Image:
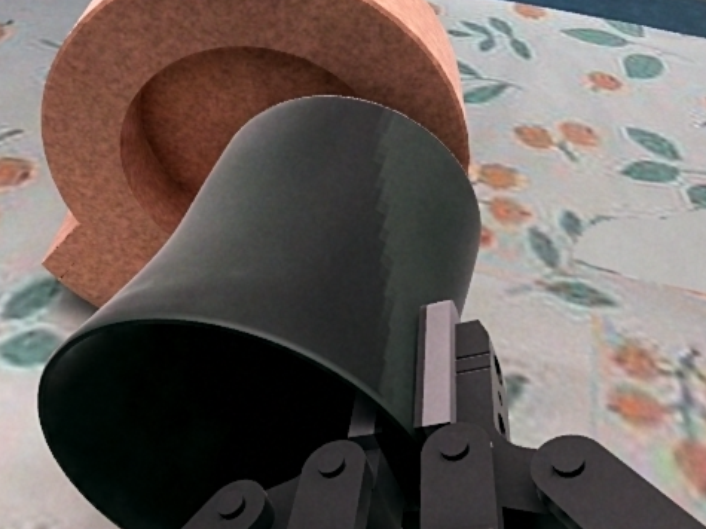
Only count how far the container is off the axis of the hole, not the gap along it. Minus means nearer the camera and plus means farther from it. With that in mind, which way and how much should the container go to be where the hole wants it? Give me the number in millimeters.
-2 mm
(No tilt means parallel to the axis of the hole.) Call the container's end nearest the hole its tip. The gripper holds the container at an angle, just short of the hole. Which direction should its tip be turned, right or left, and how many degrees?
Left, 12 degrees
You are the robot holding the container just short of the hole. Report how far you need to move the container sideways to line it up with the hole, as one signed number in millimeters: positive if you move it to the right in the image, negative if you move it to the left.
-30 mm
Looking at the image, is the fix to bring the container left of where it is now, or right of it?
The fix is to bring it left.
